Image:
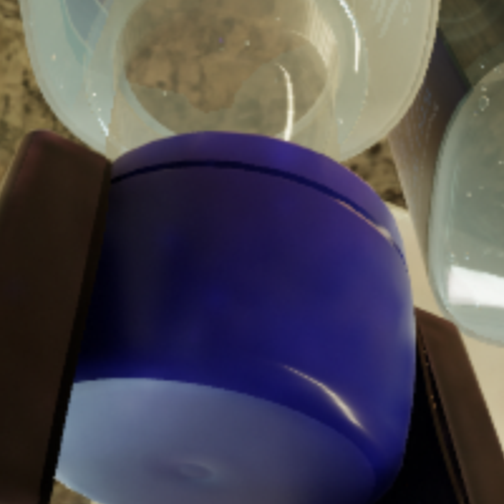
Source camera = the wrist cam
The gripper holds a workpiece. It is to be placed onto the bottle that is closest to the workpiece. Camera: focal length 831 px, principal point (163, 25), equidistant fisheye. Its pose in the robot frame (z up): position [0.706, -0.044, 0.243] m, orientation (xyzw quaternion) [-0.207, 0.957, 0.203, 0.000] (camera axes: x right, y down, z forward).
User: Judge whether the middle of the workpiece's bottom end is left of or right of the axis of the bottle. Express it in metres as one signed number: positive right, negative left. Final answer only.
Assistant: 0.0018

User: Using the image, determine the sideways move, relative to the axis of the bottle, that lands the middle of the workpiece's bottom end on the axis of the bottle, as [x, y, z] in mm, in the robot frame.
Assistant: [2.6, -1.2, 0.0]

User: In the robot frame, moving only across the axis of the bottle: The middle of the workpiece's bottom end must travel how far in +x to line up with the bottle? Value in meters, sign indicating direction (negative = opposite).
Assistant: 0.0026

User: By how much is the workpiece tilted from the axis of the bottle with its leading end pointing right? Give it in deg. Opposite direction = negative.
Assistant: 7

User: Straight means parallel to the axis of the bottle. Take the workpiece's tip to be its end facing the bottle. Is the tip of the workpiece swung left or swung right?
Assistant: It's swung right.

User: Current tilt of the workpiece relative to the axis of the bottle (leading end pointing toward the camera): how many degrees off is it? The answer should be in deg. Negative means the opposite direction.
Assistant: 12

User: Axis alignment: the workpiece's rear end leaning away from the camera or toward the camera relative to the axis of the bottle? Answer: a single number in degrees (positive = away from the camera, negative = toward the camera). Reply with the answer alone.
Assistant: 12

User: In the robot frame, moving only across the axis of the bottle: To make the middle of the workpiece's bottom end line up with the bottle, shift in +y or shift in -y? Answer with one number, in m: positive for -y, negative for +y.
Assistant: 0.0012

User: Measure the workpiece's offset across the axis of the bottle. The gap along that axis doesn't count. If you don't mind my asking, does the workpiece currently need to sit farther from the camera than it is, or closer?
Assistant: closer
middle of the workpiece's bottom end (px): (239, 247)
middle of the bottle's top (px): (221, 164)
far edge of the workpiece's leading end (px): (238, 339)
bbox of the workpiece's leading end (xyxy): [80, 124, 403, 340]
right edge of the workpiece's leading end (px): (403, 264)
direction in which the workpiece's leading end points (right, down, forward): [0.20, -0.56, 0.80]
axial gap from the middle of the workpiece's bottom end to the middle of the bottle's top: 0.0100 m
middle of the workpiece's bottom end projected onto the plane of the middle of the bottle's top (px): (240, 184)
